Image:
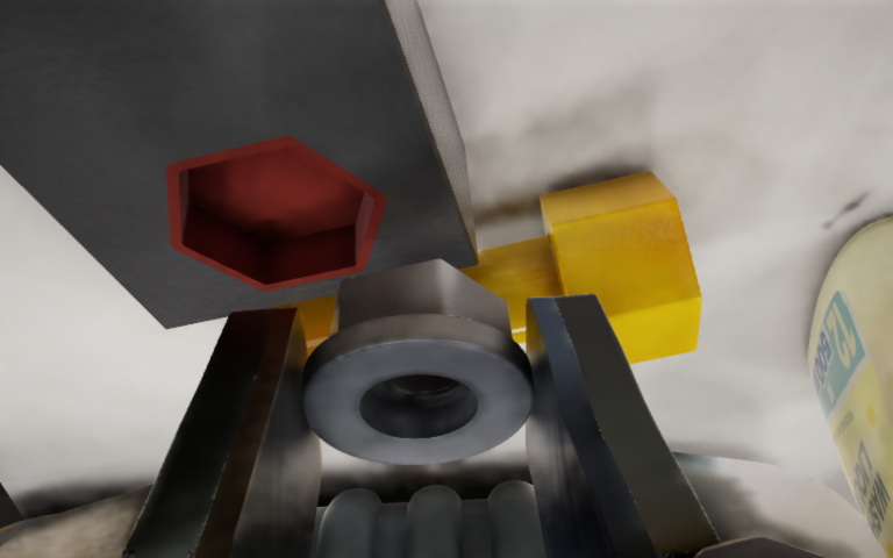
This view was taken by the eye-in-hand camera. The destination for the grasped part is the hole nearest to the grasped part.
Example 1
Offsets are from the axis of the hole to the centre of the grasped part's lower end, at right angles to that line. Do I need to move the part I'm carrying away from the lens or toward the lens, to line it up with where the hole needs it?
I need to move it toward the lens.

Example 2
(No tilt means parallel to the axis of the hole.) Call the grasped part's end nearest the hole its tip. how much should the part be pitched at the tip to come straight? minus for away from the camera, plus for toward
+5.0°

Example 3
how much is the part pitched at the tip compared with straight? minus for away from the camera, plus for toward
-5.0°

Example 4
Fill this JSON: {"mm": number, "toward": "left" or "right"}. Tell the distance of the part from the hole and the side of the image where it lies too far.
{"mm": 16, "toward": "right"}

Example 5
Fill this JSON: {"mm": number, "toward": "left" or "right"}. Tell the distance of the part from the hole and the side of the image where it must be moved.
{"mm": 16, "toward": "left"}

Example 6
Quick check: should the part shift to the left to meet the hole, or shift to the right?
It should shift to the left.
